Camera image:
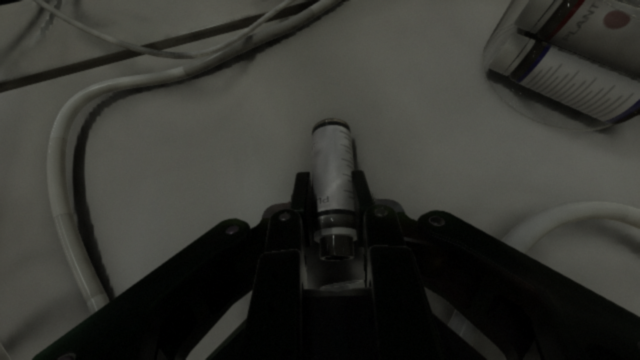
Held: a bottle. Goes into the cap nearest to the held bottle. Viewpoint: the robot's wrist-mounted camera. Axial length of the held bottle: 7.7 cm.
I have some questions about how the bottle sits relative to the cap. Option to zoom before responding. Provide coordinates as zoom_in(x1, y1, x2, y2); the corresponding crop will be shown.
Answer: zoom_in(270, 140, 470, 340)
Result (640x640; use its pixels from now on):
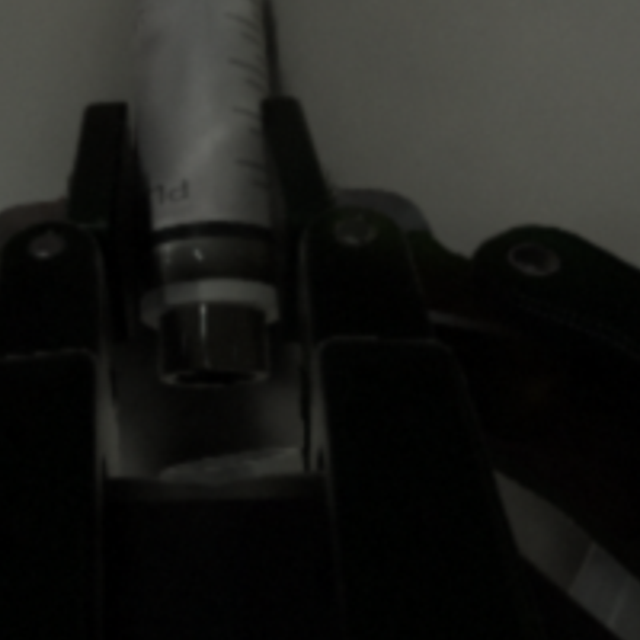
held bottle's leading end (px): (214, 378)
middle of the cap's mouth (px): (229, 460)
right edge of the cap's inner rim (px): (287, 451)
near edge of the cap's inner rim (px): (231, 466)
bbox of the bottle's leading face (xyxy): [159, 369, 270, 386]
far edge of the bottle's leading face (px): (215, 386)
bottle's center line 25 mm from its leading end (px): (207, 219)
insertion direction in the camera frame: [0.15, 0.93, -0.34]
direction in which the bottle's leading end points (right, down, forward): [0.02, 0.89, -0.45]
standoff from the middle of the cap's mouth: 12 mm
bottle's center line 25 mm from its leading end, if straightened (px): (187, 216)
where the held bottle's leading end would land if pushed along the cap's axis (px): (229, 466)
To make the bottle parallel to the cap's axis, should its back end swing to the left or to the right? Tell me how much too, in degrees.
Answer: 7° left
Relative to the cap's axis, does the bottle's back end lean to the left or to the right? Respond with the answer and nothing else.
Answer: right
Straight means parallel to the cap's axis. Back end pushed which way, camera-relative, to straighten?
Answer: Toward the camera.
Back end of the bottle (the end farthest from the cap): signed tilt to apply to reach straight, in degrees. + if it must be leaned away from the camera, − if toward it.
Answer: -7°
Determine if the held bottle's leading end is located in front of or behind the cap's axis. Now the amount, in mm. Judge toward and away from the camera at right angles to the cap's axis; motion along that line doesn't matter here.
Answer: Hard to tell from this view: somewhere between 15 mm in front and 7 mm behind. A closer look or another angle would help.
